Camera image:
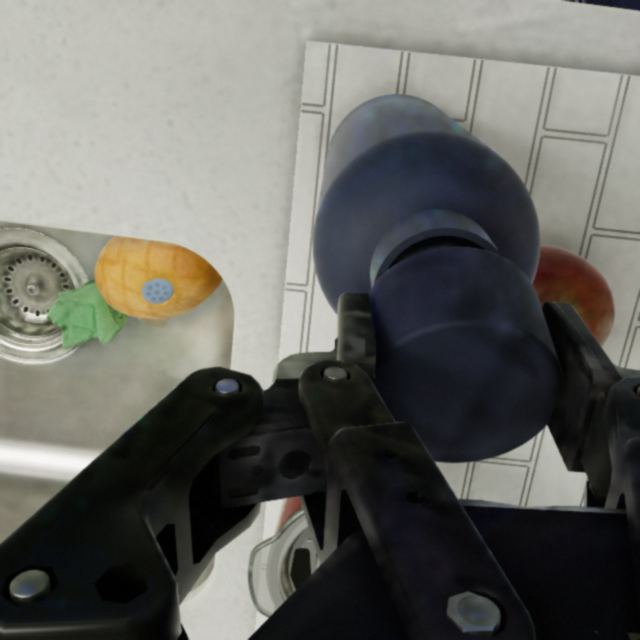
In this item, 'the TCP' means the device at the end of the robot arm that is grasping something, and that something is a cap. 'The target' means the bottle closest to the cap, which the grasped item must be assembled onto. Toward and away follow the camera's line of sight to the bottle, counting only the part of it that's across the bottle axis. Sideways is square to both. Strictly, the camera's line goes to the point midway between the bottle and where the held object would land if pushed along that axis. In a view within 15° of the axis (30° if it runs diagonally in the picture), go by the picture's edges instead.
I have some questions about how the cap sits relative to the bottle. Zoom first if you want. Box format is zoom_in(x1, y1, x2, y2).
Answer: zoom_in(290, 200, 620, 530)
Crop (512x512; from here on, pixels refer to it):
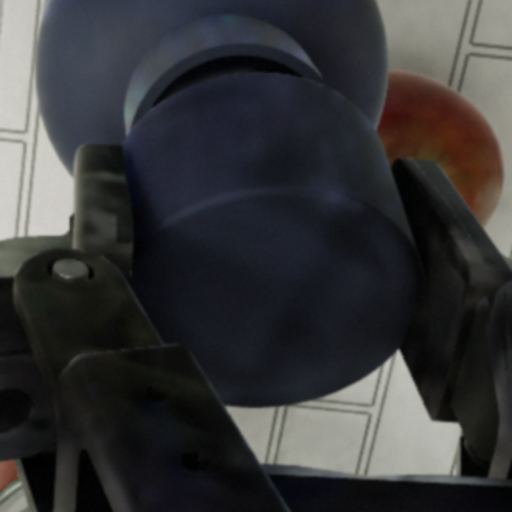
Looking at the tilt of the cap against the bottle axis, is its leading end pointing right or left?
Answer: Right
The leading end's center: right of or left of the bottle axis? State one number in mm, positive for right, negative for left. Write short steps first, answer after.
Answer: Leading end at (246, 184), bottle at (236, 149)
Gap along the axis ≈ 15.4 mm
Pushed straight on, it lands at (234, 151)
Its miss has a component of 3.0 px left
Scale that way ≈ 6.05 px/mm
Offset = 3.0 / 6.05 = 0.5 mm
So: -0.5
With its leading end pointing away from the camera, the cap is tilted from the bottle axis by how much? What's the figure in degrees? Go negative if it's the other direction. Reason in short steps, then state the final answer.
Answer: Leading end at (246, 184)
20 mm back along its center line: (260, 273)
If it were straight, that would be at (264, 236)
The difference has a component of 36.3 px away from the camera
At about 6.48 px/mm, that's 36.3 / 6.48 = 5.6 mm
Its tail end leans asin(5.6 / 20) = 16° that way, so its leading end points toward the camera
So: -16
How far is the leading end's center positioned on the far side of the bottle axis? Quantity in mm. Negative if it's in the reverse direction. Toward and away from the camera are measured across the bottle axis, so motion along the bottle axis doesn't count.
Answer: 0.1
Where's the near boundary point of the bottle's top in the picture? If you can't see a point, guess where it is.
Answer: (200, 49)
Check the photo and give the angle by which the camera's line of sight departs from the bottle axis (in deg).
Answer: 21
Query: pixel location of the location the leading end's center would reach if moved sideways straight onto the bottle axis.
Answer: (248, 182)
